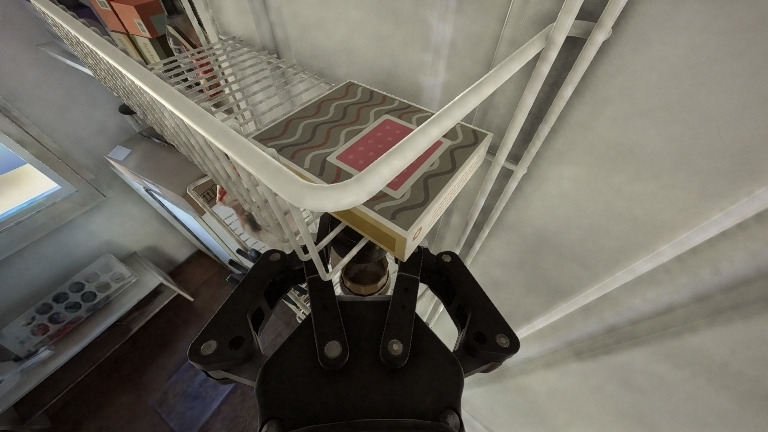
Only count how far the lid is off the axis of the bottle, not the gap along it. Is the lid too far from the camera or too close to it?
Too far from the camera, by 5 mm.
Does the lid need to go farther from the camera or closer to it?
Closer to the camera, by 5 mm.
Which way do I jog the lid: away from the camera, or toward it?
toward
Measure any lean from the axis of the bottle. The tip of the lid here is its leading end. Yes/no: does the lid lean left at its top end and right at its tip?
no
